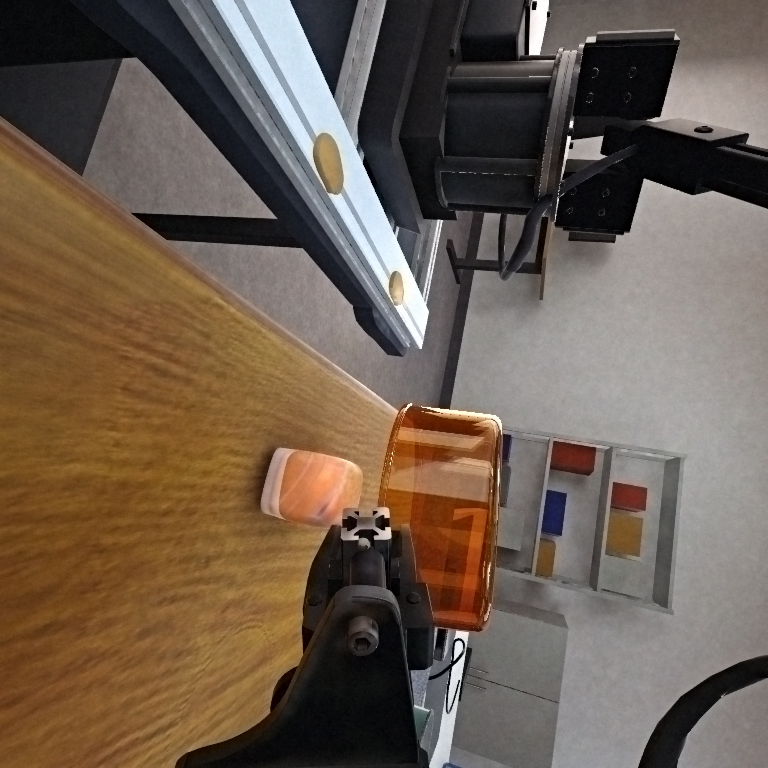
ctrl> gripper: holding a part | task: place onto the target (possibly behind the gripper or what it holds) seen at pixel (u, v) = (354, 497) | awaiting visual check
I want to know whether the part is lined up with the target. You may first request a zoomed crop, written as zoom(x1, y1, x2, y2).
zoom(230, 340, 580, 690)
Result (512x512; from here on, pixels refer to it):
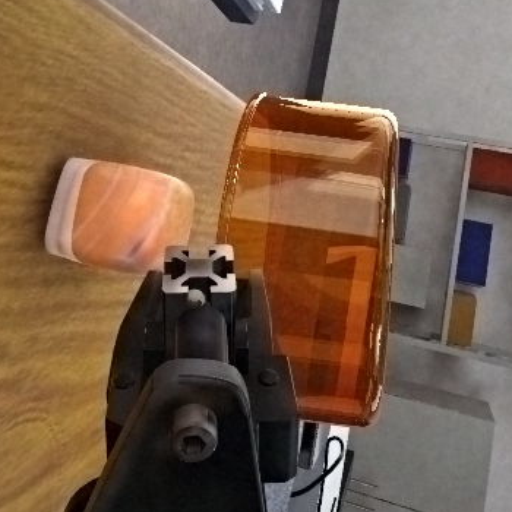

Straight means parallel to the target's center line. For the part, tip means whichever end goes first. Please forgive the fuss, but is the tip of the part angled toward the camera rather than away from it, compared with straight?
Yes

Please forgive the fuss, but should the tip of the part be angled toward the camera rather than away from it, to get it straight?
No

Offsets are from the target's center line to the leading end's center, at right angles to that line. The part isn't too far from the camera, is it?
No, it isn't.

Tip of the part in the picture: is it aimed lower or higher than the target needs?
lower

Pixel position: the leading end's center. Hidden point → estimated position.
(245, 245)

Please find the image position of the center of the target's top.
(181, 230)

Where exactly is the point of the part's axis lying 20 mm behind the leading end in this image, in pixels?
(318, 254)

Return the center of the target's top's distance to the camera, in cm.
22.2 cm

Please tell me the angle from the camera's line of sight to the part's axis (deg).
81

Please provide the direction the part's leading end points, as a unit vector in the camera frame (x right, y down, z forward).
[-0.98, -0.07, 0.21]

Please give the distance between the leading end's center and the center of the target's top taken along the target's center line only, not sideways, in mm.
22.3

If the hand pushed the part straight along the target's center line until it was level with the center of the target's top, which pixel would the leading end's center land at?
(171, 228)
